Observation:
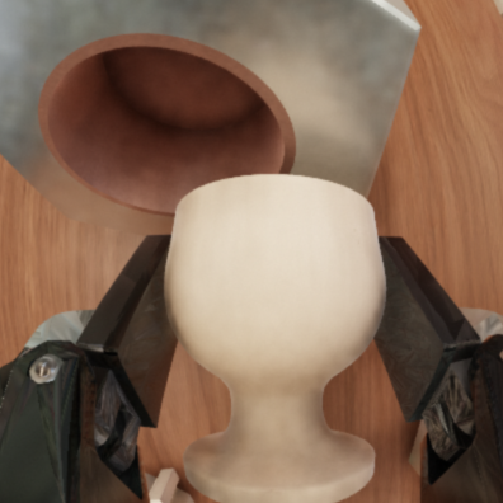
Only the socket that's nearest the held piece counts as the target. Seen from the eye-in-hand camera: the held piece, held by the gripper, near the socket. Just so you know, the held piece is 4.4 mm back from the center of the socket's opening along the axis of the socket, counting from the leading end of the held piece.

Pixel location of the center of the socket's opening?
(159, 153)
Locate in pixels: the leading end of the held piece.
(274, 221)
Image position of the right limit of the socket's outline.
(281, 167)
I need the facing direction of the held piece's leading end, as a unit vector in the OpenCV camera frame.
[-0.03, -0.93, 0.36]
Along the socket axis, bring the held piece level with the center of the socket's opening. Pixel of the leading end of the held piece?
(275, 205)
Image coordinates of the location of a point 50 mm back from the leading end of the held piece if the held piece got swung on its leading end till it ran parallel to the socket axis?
(278, 446)
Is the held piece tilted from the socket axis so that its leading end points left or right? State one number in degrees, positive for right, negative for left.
-1
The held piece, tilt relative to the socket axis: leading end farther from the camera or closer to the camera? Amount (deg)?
closer, 6°
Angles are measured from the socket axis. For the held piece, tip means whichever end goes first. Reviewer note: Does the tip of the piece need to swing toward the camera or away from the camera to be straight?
The tip needs to swing 6° away from the camera.
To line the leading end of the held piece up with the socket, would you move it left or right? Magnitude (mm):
left, 26.6 mm
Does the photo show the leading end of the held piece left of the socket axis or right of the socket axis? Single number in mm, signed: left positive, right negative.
-26.6
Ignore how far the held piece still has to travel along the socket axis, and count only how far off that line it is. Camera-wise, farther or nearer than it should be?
Farther
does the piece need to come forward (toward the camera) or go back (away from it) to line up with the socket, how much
forward, 14.9 mm
